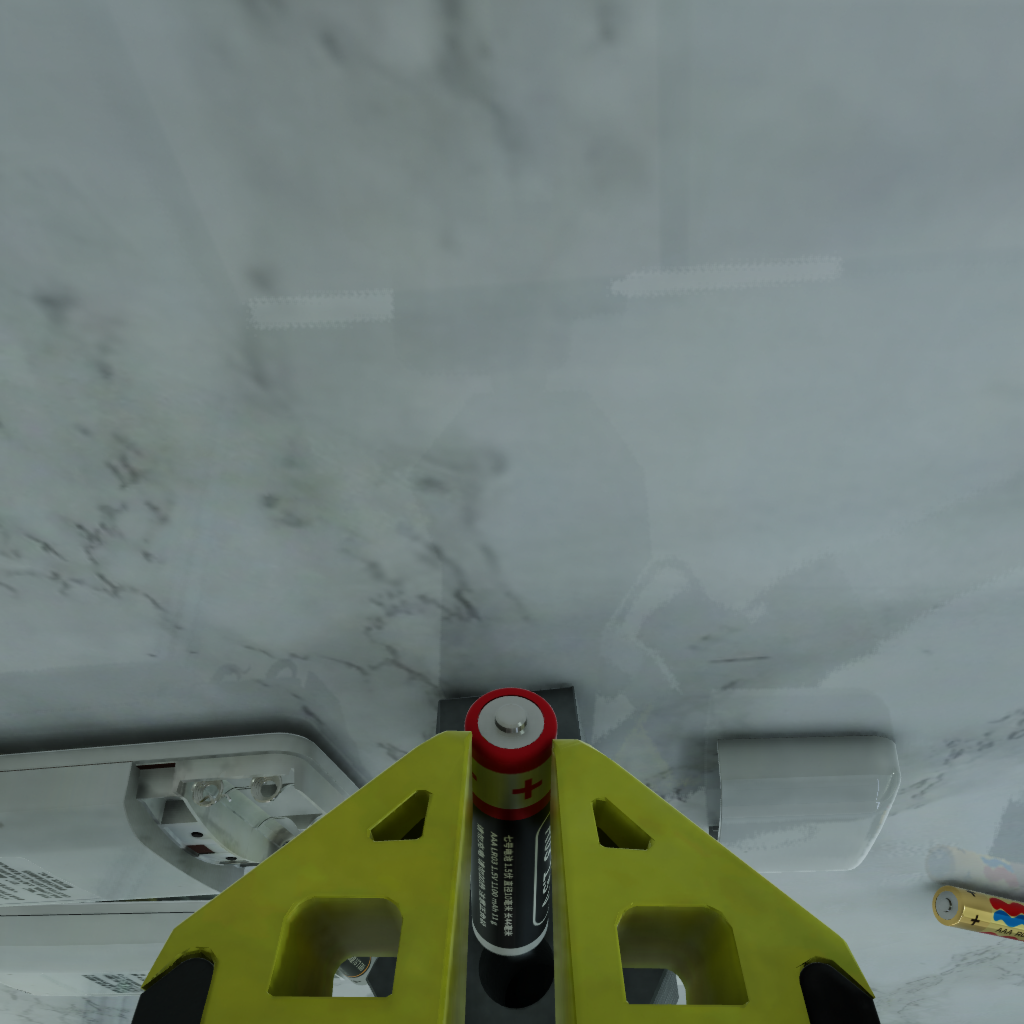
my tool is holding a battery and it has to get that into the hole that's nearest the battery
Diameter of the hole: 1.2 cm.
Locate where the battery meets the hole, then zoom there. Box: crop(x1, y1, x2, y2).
crop(310, 674, 660, 1024)
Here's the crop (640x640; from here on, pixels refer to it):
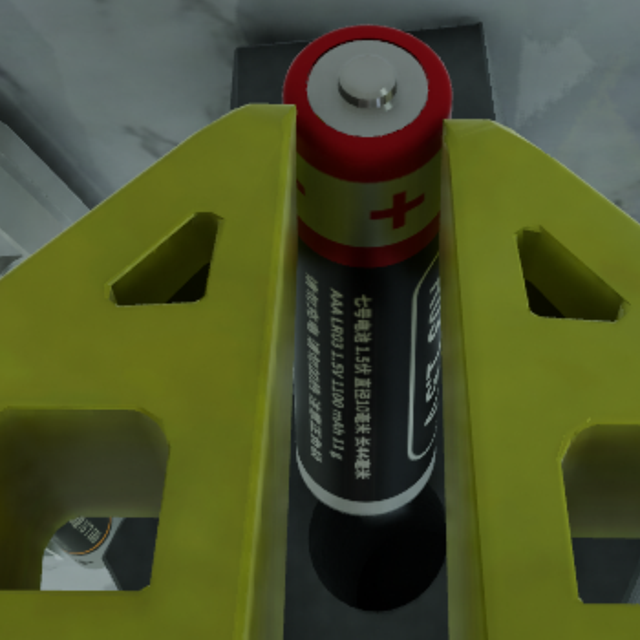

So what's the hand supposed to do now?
Swing the battery's rear end 8 degrees to the left and 15 degrees toward the bottom of the picture, pivoting on its leading end. Move the battery 3.1 mm to the left. Then guide it straight in.
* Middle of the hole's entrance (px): (378, 535)
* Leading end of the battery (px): (365, 455)
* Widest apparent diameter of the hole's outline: 149 px
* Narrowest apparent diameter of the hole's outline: 139 px
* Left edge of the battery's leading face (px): (296, 453)
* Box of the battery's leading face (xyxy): [296, 392, 435, 522]
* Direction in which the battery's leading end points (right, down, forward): [0.00, 0.75, 0.66]

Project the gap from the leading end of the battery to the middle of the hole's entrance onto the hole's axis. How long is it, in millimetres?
Can't tell exactly when looking along the axis: about 14 to 34 mm. A look from the side would help.
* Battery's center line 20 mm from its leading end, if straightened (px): (320, 380)
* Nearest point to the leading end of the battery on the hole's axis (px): (323, 454)
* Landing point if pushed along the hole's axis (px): (414, 537)
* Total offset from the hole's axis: 3.2 mm
